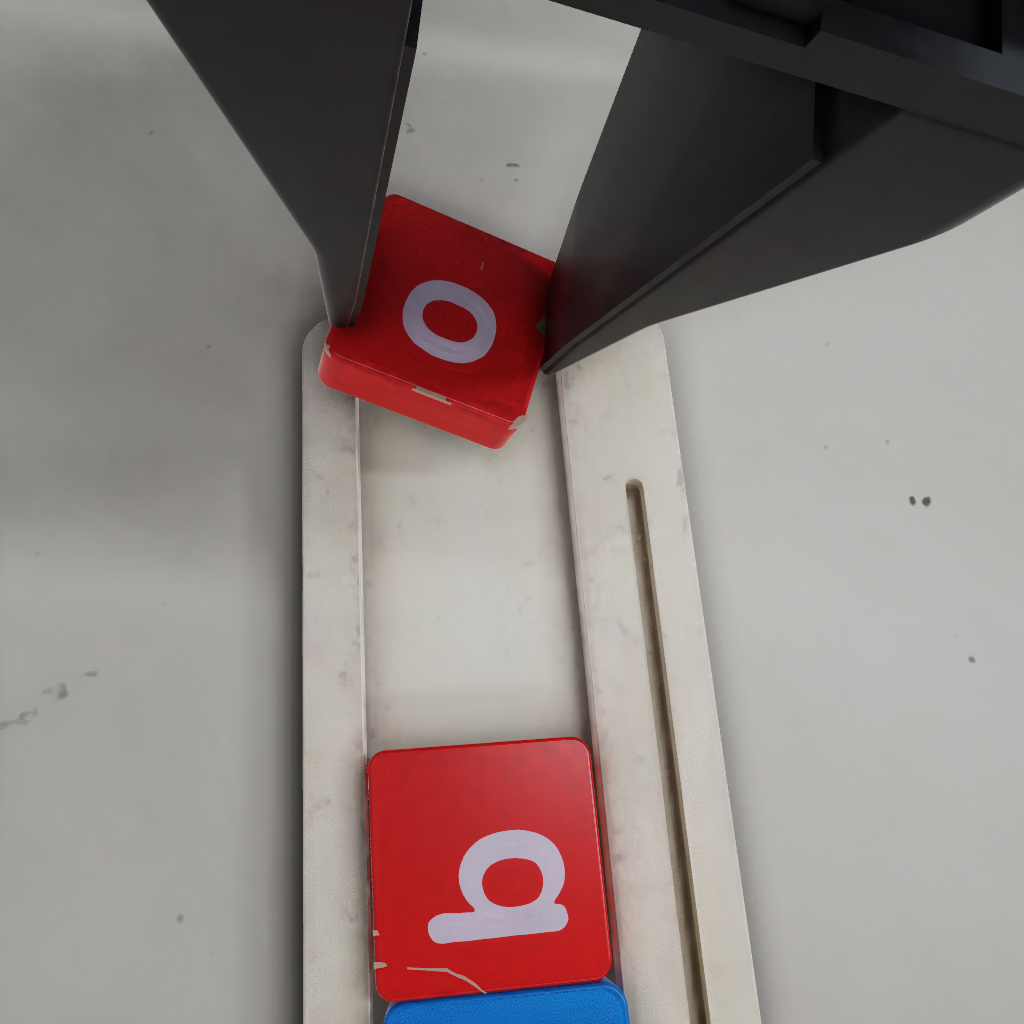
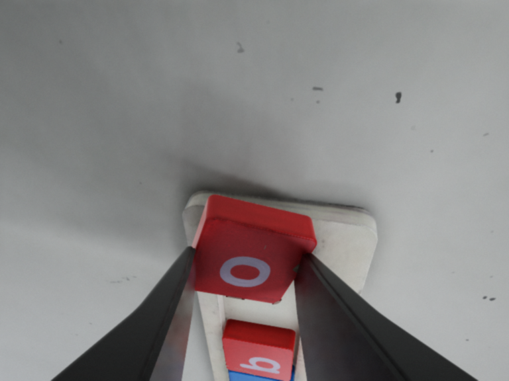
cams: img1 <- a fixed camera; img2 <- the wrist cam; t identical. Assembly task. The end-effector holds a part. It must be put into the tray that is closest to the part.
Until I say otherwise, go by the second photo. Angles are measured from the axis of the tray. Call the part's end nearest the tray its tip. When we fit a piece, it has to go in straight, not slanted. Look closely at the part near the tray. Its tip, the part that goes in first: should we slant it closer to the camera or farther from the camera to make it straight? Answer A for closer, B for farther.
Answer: A
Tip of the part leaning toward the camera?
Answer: No
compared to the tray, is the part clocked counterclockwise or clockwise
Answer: clockwise
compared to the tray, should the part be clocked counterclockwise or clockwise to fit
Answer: counterclockwise
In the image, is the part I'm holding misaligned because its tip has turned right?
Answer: No
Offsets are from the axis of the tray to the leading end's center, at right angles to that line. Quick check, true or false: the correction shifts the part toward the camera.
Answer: False
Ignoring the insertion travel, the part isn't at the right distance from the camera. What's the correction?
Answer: Move it farther from the camera.
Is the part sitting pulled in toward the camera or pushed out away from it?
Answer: Pulled in toward the camera, 30.8 mm.
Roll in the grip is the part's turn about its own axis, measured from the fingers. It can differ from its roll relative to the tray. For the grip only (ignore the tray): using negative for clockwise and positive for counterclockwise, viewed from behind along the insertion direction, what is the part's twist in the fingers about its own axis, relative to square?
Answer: -13°
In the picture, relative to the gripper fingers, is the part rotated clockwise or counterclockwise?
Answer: It's rotated clockwise.
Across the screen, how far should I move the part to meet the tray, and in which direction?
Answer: 8.2 mm to the right
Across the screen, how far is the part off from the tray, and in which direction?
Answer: 8.2 mm to the left
